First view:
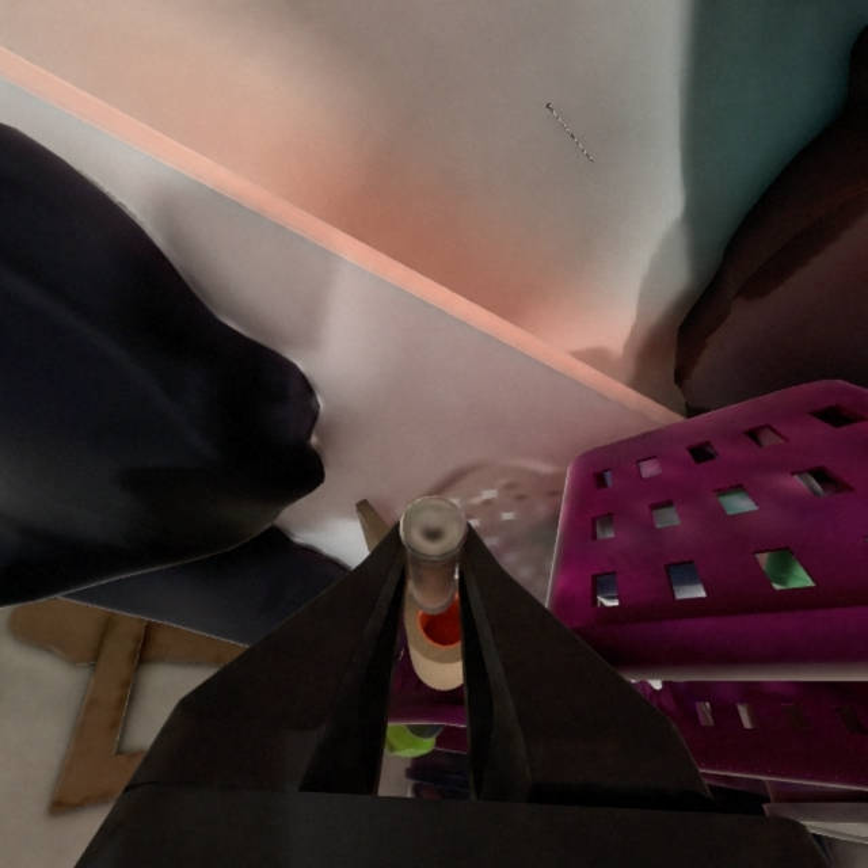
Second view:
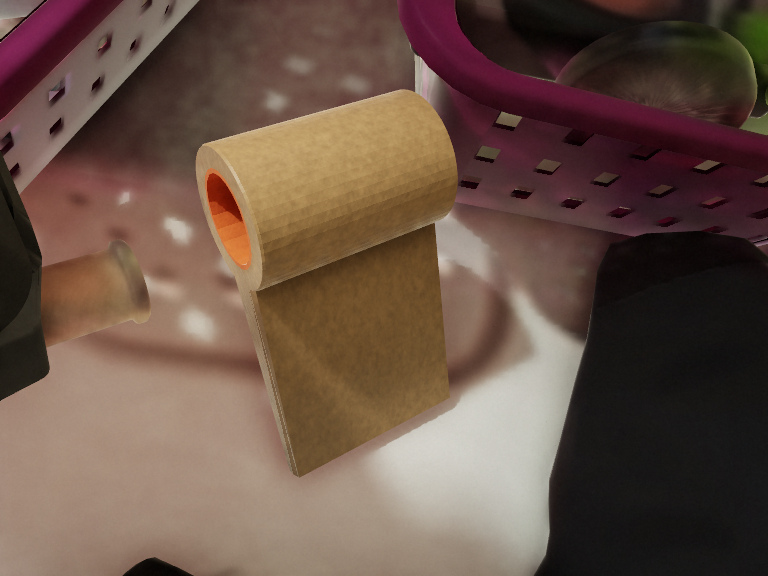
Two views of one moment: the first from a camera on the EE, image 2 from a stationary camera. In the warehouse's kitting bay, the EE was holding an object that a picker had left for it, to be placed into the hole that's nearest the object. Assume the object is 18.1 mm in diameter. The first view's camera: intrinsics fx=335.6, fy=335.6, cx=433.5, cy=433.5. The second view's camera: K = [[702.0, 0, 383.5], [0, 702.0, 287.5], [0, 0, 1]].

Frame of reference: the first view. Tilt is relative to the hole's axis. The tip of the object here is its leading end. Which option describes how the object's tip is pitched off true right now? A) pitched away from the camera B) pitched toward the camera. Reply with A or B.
A
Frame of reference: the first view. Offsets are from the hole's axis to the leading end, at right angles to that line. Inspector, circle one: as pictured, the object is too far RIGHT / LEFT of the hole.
Left
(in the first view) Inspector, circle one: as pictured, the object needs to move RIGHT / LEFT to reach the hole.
Right
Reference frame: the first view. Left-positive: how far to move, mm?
-5.2 mm
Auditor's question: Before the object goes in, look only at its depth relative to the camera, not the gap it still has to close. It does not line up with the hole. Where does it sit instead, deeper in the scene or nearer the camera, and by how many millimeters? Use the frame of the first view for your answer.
Deeper in the scene, 2.5 mm
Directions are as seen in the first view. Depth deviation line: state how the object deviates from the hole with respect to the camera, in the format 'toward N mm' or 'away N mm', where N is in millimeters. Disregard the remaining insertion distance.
away 2.5 mm
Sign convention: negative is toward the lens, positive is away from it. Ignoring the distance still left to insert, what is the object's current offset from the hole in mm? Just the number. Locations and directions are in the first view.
2.5
